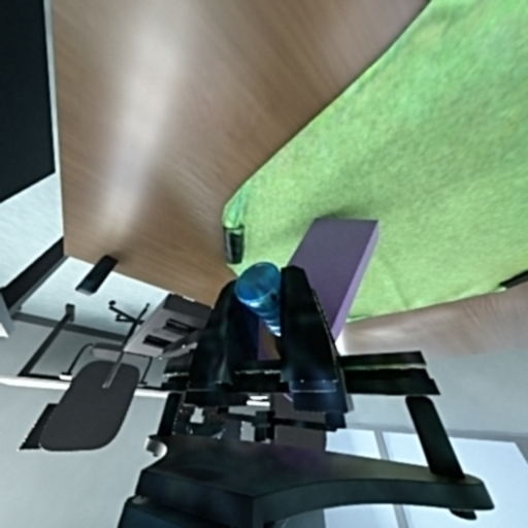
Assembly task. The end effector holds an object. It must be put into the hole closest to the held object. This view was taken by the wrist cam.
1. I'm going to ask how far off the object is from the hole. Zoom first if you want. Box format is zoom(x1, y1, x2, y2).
zoom(220, 250, 350, 380)
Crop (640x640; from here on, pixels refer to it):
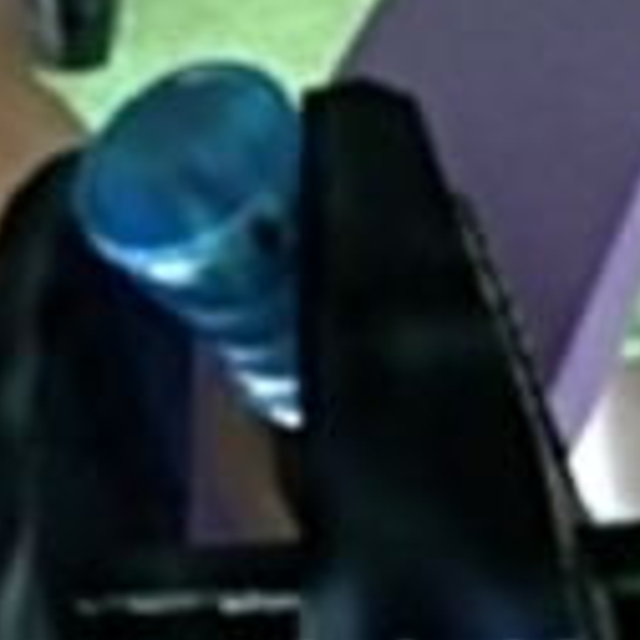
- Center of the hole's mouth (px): (335, 412)
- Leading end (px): (315, 327)
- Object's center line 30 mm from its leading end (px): (203, 180)
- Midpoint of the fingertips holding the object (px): (240, 145)
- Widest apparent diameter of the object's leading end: 194 px
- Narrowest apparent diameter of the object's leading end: 166 px
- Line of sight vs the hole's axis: 27°
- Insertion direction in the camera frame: [0.43, 0.59, 0.68]
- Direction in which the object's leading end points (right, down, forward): [0.42, 0.65, 0.63]
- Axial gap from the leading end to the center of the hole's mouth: 10.4 mm
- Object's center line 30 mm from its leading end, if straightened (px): (202, 198)
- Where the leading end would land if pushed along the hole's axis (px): (345, 360)

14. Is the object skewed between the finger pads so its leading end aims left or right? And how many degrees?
0°

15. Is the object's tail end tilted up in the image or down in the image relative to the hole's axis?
Up

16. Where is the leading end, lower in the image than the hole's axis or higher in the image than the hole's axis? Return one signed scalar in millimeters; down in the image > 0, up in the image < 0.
-6.1

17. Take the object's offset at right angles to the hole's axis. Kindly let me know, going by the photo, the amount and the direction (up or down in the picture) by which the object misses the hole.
Up, 6.1 mm
